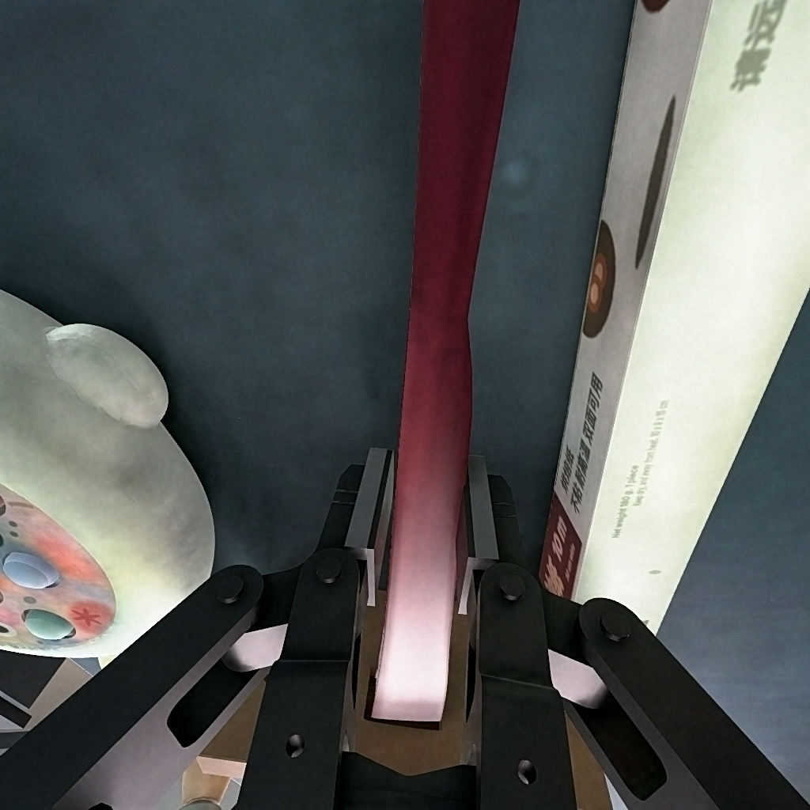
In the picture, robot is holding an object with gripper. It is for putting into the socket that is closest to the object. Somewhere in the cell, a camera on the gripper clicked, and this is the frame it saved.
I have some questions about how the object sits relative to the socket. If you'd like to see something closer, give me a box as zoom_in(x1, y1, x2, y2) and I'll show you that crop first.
zoom_in(220, 520, 510, 810)
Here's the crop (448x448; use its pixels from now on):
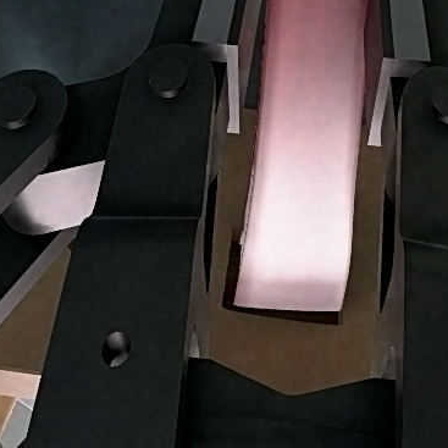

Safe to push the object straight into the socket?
Not yet. Tilt the object's tail end 3° right, pivoting on its leading end. Roll it 3° clockwise, as seen from its tail end. Then guide it straight in.

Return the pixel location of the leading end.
[287, 274]

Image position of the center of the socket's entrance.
[284, 273]

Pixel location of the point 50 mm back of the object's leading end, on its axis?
[295, 191]

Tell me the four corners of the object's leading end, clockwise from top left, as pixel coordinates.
[239, 238], [338, 243], [340, 312], [233, 307]

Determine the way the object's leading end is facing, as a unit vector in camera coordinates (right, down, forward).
[-0.04, 0.84, 0.55]

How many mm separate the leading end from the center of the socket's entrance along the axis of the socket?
4.4 mm

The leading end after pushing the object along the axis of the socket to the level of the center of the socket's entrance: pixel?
[286, 280]
